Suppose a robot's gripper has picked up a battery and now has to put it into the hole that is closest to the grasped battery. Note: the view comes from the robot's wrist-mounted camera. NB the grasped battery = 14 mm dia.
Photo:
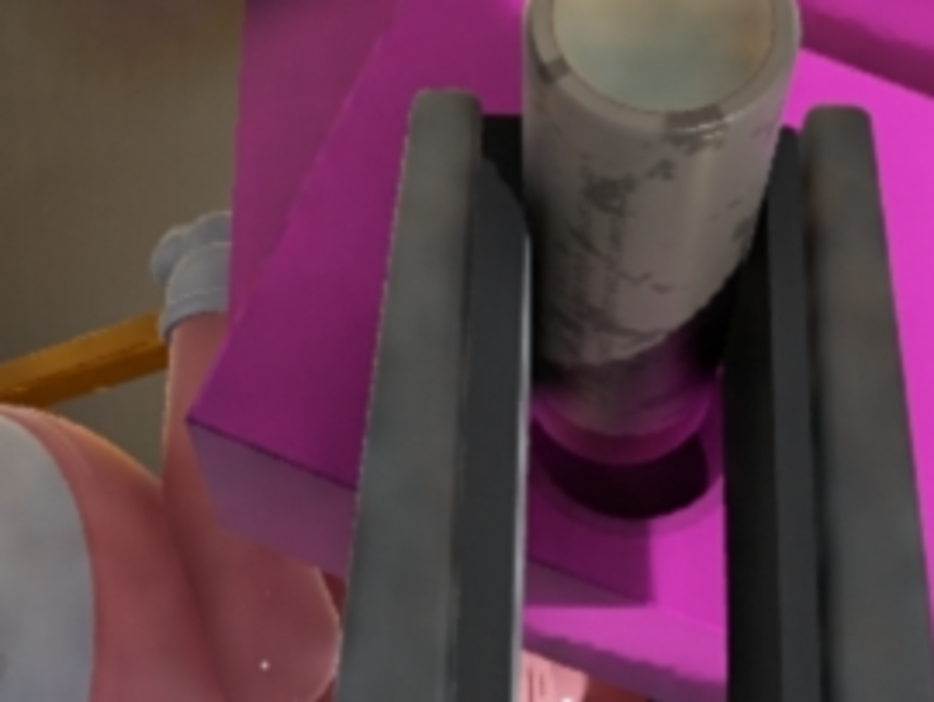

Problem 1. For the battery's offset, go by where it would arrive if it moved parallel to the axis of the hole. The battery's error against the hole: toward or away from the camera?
Toward
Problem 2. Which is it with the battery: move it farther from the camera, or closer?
Move it farther from the camera, 2 mm.
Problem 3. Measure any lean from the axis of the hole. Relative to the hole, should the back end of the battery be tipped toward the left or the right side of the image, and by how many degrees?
Toward the right side, 4 degrees
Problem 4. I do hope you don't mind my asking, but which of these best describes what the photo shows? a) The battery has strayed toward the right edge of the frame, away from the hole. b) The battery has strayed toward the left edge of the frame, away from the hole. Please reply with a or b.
b
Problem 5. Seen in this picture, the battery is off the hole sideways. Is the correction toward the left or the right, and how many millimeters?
Toward the right, 2 mm
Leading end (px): [618, 384]
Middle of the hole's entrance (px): [632, 419]
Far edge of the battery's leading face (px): [645, 307]
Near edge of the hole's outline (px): [599, 514]
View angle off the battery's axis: 22°
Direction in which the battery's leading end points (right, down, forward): [-0.09, 0.48, 0.87]
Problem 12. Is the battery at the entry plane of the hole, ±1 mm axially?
No
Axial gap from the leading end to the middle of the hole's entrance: 12 mm
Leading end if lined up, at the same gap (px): [651, 369]
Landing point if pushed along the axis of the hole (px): [601, 434]
